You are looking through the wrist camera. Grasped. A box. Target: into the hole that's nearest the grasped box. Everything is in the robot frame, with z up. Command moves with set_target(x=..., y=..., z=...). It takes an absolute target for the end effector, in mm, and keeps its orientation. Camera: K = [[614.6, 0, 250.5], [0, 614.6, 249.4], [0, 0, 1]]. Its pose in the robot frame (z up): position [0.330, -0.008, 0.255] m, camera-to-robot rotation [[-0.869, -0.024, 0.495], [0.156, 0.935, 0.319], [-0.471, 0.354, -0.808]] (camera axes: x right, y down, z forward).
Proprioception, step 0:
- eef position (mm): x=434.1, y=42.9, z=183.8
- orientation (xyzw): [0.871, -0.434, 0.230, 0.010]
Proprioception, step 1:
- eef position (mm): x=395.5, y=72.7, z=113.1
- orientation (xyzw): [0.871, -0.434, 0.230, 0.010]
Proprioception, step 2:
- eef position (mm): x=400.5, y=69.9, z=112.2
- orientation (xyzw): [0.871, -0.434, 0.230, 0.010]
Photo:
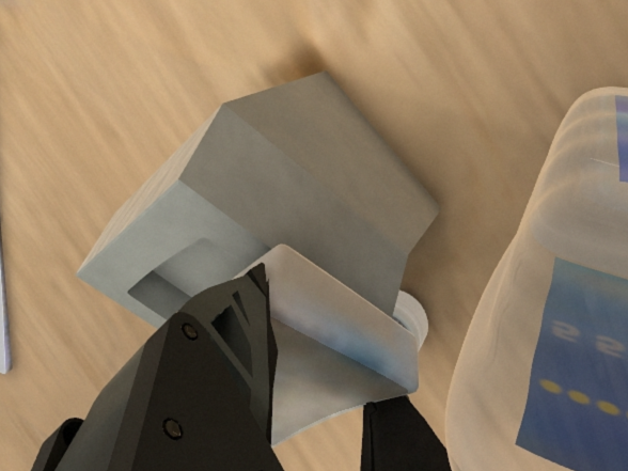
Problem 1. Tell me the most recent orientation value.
[0.871, -0.434, 0.230, 0.010]
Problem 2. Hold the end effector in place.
set_target(x=400.5, y=69.9, z=112.2)
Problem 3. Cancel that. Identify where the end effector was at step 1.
x=395.5, y=72.7, z=113.1
